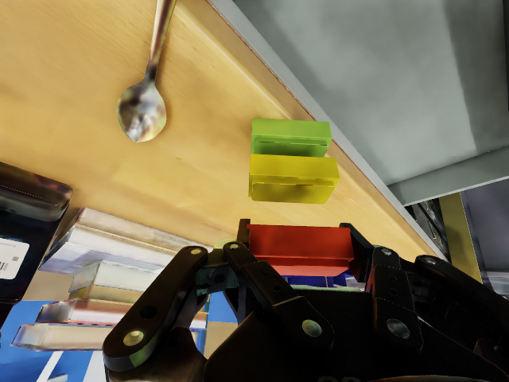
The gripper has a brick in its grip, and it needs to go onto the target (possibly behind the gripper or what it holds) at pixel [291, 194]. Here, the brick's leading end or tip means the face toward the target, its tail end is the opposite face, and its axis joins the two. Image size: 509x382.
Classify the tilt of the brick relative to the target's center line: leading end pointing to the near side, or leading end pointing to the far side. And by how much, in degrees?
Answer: near side, 1 deg
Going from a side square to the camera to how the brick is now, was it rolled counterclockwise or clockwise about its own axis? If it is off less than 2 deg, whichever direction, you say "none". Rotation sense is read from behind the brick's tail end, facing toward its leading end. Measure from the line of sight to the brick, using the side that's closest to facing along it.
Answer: clockwise
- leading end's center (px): [294, 234]
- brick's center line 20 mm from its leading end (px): [296, 264]
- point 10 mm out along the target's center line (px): [291, 206]
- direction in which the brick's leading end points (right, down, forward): [0.02, -0.86, 0.51]
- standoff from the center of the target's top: 31.5 mm
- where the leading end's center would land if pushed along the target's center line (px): [291, 194]
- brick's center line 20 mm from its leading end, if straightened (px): [295, 264]
